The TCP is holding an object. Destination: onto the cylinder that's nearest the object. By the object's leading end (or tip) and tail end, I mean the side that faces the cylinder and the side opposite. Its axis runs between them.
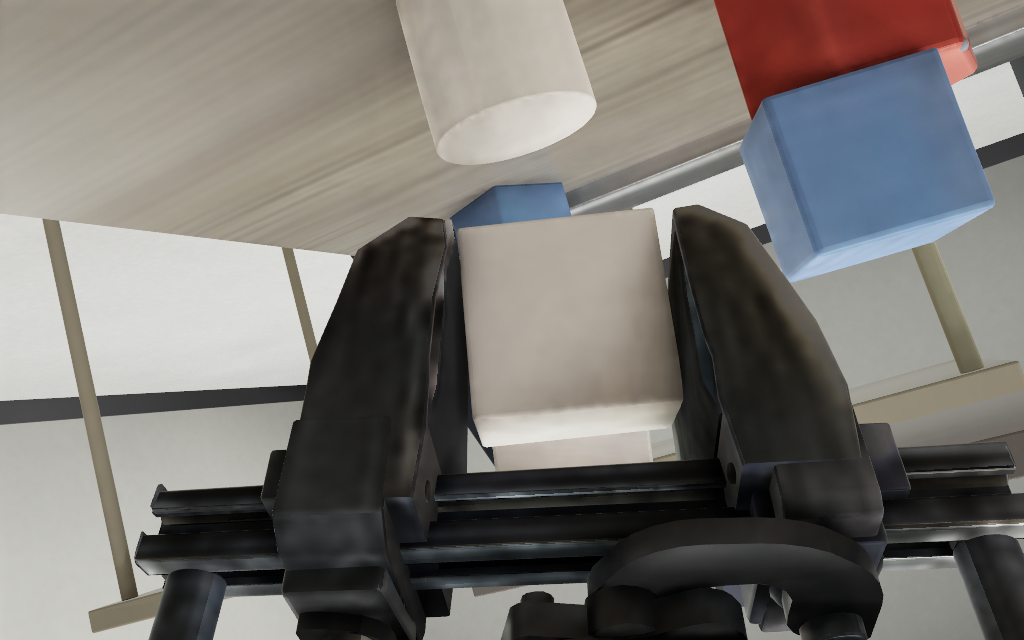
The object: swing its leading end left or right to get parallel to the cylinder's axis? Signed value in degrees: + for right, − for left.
-8.7

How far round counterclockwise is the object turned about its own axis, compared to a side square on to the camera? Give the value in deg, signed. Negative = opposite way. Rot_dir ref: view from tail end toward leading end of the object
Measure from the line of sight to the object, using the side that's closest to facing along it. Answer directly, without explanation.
-2.3

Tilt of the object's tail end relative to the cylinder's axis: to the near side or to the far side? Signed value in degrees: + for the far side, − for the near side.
-14.0

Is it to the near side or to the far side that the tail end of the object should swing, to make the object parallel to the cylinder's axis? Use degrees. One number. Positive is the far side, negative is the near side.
14.0
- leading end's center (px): [556, 299]
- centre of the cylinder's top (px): [517, 132]
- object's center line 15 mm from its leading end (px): [566, 380]
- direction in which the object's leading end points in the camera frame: [-0.09, -0.92, 0.37]

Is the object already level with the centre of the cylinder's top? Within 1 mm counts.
no
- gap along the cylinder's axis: 3.1 cm
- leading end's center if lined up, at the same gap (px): [566, 296]
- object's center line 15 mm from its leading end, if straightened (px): [580, 381]
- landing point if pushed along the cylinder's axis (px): [508, 135]
